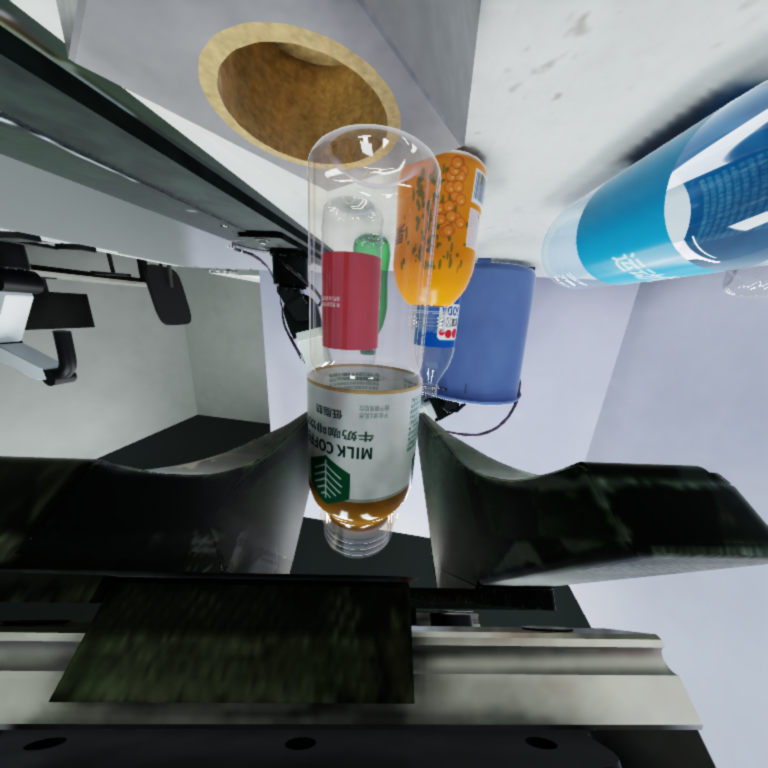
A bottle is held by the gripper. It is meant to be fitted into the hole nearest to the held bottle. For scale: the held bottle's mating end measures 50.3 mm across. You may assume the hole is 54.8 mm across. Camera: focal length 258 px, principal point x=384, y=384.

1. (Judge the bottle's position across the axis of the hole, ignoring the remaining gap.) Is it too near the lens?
No
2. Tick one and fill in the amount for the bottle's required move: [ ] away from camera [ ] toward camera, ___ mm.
Toward camera, 1.8 mm
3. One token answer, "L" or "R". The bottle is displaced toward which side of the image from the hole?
R
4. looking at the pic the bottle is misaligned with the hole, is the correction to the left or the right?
to the left
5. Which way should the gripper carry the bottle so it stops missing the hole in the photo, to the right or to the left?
It should carry it to the left.
